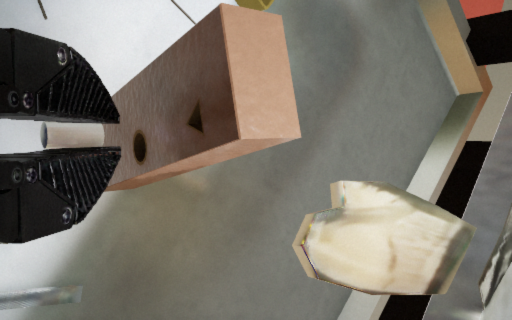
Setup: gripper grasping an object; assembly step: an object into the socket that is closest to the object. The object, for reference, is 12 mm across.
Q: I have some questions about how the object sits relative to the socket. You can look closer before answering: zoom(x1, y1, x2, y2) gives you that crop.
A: zoom(20, 50, 210, 240)
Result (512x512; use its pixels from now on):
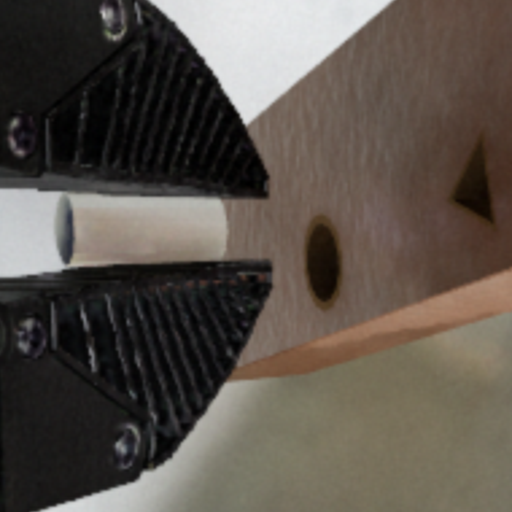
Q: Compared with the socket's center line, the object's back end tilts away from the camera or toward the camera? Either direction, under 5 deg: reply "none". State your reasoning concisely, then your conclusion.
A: If it were straight, the object would be seen about 72° from end-on
It's seen about 71° from end-on
Its back end leans 72 - 71 = 1° toward the camera, so its leading end points away from the camera
Final answer: none
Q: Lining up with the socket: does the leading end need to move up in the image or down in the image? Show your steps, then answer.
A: Leading end at (217, 229), socket at (322, 262)
Gap along the axis ≈ 18.3 mm
Pushed straight in, it lands at (317, 227)
Its miss has a component of 35.6 px up in the image
Scale that way ≈ 5.39 px/mm
Offset = 35.6 / 5.39 = 6.6 mm
Final answer: Down
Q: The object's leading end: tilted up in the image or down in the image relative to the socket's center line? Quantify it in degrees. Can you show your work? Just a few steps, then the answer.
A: Leading end at (217, 229)
20 mm back along its center line: (95, 229)
If it were straight, that would be at (95, 231)
The difference has a component of 1.9 px up in the image
At about 6.07 px/mm, that's 1.9 / 6.07 = 0.3 mm
Its back end leans asin(0.3 / 20) = 1° that way, so its leading end points down in the image
Final answer: Down, 1 deg
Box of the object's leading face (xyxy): [206, 195, 229, 262]
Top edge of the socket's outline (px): (320, 223)
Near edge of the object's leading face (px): (230, 228)
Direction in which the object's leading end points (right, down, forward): [0.77, -0.04, 0.64]
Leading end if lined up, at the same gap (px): (223, 266)
